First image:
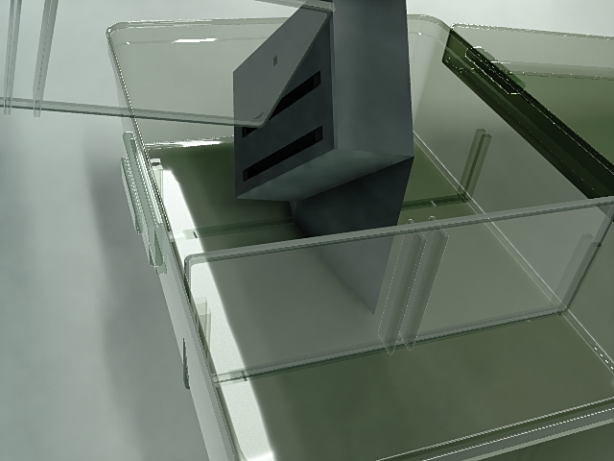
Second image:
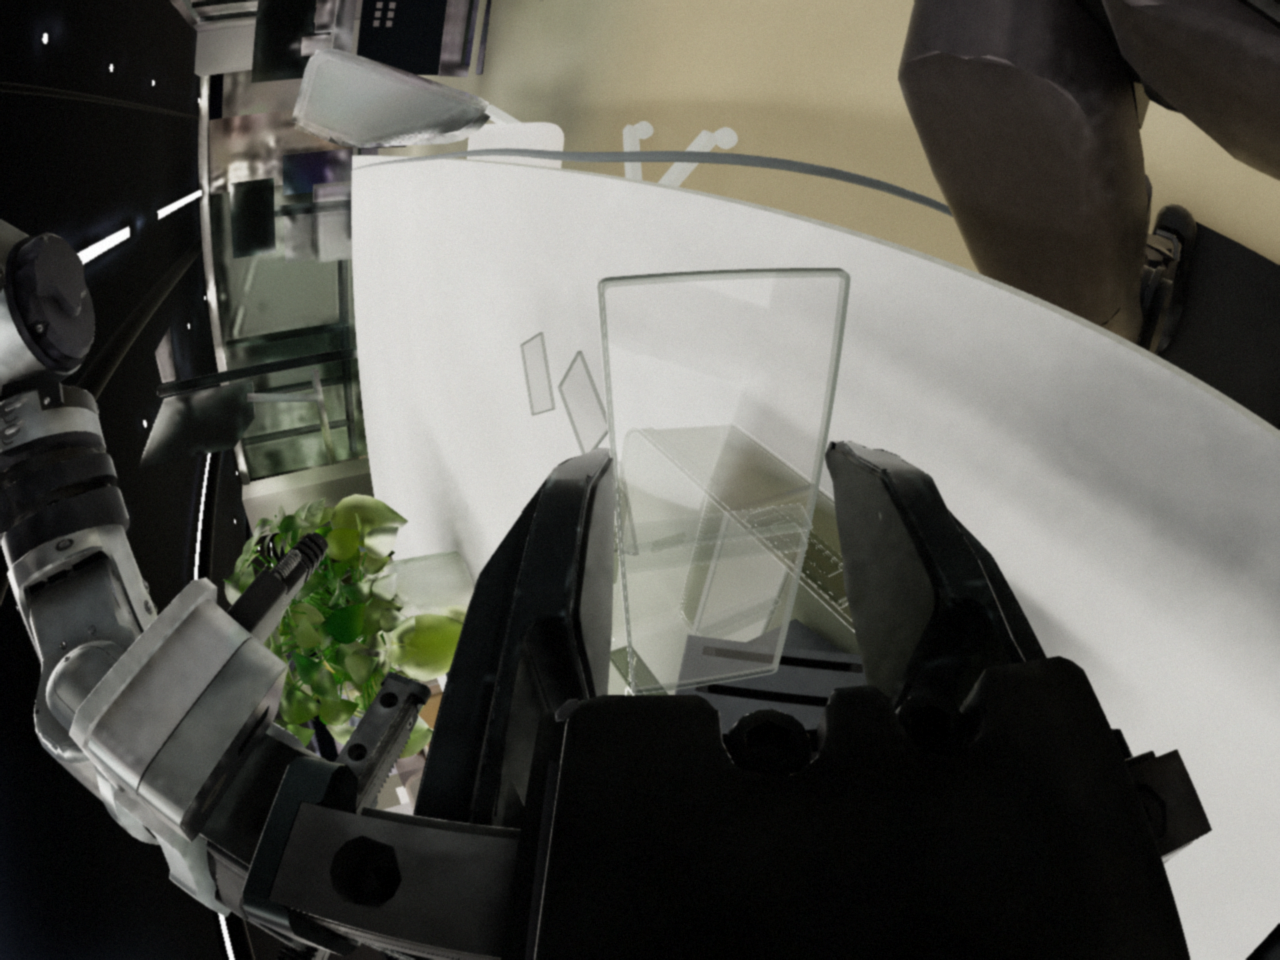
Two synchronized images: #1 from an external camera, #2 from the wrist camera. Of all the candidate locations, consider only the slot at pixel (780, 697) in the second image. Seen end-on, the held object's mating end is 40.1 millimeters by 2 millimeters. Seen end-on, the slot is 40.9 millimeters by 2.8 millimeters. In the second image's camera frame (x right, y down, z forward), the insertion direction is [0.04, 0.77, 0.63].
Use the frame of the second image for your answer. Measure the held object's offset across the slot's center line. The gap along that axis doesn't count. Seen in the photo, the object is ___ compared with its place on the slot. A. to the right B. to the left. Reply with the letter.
B
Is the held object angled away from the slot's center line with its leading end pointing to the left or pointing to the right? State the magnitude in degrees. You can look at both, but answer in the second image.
0 degrees
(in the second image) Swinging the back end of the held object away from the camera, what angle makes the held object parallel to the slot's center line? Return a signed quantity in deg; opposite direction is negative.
-1
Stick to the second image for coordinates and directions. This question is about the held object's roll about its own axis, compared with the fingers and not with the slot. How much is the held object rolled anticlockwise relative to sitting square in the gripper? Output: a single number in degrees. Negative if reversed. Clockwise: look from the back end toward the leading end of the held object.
10
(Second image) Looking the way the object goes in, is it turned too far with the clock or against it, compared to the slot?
Against it
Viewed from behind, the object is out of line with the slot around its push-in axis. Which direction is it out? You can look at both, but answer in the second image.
Counterclockwise
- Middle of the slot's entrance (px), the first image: (276, 108)
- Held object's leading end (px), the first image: (294, 72)
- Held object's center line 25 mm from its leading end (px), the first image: (184, 58)
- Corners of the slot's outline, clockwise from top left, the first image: (246, 124), (313, 76), (313, 88), (246, 134)
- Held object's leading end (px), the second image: (705, 682)
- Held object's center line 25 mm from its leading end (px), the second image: (710, 627)
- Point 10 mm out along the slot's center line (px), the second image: (786, 679)
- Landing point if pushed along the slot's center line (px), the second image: (704, 691)
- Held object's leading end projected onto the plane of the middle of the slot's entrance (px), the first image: (315, 75)
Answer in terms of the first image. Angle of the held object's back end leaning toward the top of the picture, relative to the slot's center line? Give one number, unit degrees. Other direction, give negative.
-1
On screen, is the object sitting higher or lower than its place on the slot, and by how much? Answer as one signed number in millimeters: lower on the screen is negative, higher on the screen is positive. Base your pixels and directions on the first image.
+8.8 mm
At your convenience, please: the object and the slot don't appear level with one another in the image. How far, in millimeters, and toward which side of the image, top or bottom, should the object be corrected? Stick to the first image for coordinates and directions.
Toward the bottom, 8.8 mm
